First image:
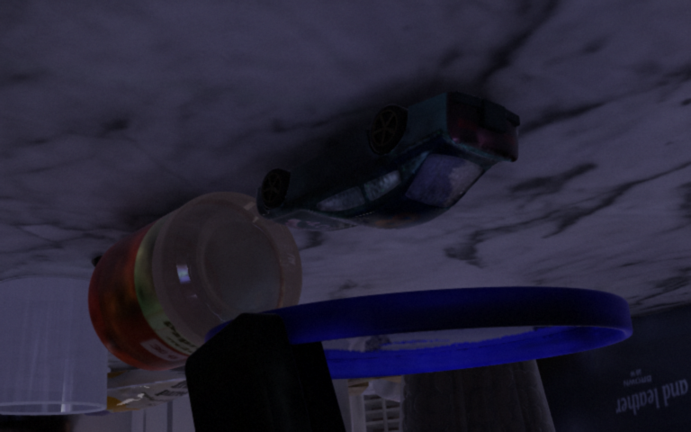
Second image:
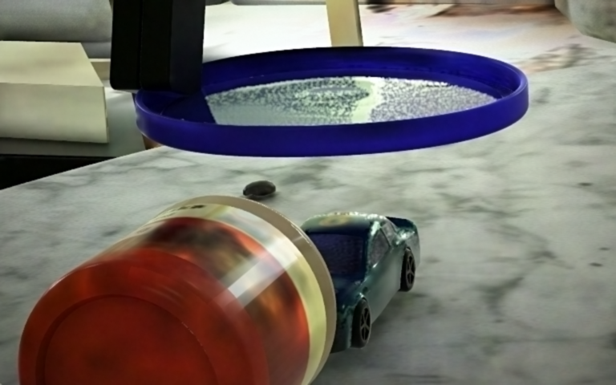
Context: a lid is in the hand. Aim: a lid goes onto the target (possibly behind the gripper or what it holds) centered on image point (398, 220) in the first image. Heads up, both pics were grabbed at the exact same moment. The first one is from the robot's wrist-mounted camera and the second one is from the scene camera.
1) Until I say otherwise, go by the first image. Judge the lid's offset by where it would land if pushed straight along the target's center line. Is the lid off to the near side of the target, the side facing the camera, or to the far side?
near
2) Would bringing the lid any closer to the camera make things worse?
Yes
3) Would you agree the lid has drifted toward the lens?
Yes
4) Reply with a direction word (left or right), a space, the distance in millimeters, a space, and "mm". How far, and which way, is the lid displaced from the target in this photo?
right 0.7 mm
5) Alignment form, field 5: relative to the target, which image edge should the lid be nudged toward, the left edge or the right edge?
Left edge
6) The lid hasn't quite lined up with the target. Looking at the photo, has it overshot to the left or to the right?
It has overshot to the right.
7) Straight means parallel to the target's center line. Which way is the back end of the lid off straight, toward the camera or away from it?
Away from the camera, by 1.7°.
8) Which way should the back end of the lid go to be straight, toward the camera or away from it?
Toward the camera, by 1.7°.
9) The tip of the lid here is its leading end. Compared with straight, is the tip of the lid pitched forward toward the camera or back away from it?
The tip is pitched forward toward the camera.
